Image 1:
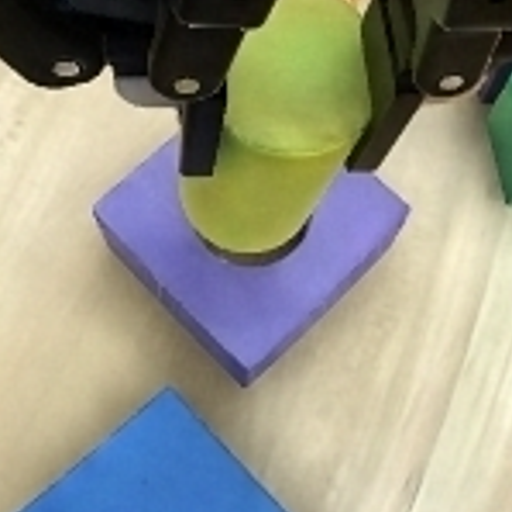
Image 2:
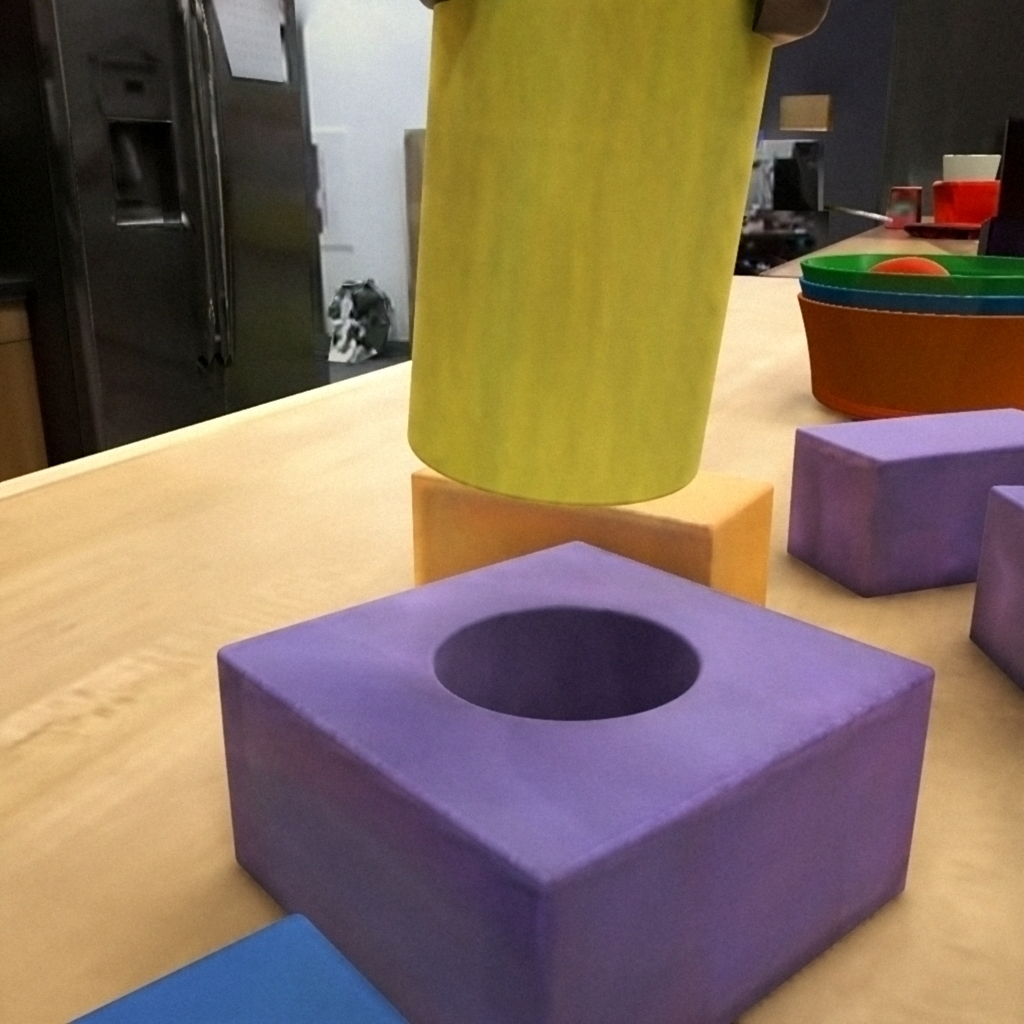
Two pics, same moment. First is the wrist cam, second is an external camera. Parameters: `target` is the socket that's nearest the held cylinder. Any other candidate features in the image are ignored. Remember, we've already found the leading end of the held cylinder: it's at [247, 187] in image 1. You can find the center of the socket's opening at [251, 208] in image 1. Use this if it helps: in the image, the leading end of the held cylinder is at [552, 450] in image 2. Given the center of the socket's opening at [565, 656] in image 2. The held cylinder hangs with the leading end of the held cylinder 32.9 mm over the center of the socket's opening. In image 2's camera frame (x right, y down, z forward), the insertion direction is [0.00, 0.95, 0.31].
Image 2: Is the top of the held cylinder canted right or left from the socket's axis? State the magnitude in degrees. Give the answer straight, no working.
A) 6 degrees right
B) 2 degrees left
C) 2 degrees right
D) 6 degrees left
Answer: A
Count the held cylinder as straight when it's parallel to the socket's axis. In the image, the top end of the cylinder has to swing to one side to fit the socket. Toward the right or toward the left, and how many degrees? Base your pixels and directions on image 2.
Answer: Toward the left, 6°
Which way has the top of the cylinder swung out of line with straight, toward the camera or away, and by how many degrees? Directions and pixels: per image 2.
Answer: Toward the camera, 5°
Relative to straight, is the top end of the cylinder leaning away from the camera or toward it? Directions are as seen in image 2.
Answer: It leans 5 degrees toward the camera.
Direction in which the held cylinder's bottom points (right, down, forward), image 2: [-0.10, 0.91, 0.40]
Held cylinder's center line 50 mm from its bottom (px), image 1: [273, 115]
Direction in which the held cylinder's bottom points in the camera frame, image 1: [0.05, 0.32, 0.95]
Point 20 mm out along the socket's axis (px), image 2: [567, 527]
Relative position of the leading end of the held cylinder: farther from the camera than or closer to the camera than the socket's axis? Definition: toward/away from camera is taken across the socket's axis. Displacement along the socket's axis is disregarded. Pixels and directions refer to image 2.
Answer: Closer
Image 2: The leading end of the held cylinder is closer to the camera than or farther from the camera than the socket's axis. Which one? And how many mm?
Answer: Closer, 6.8 mm
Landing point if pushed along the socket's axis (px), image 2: [550, 677]
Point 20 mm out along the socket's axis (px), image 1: [252, 183]
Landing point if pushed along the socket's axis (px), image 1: [245, 228]
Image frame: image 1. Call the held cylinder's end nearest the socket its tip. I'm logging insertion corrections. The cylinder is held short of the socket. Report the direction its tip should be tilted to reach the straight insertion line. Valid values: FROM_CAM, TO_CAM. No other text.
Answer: TO_CAM
